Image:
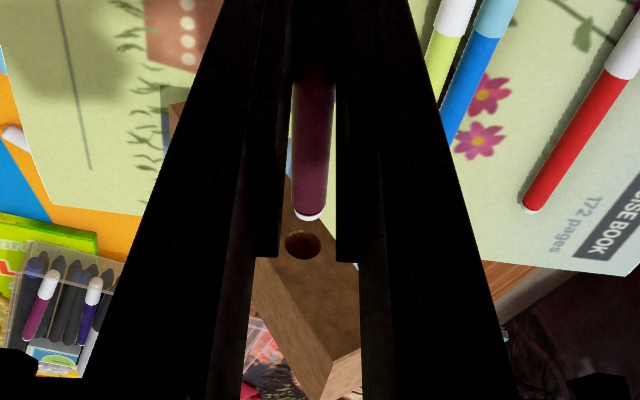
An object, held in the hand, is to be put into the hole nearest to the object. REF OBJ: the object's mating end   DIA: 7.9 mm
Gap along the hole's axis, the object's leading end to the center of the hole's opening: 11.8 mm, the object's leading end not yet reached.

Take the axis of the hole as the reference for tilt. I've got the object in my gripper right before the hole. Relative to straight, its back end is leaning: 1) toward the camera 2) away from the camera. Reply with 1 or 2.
1
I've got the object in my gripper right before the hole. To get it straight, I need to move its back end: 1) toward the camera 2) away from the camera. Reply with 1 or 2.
2
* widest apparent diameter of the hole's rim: 37 px
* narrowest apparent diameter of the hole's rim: 28 px
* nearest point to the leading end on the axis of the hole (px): [310, 213]
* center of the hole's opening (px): [302, 244]
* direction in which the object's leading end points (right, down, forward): [-0.04, 0.63, 0.78]
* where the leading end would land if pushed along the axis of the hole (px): [301, 244]
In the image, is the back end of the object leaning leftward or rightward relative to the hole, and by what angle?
Leftward, 6°
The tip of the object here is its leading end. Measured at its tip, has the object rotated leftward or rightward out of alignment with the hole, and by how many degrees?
Rightward, 6°
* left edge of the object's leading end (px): [294, 211]
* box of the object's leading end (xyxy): [294, 202, 321, 224]
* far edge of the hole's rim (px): [305, 230]
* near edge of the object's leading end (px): [305, 224]
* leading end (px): [308, 213]
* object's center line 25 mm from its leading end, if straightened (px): [326, 131]
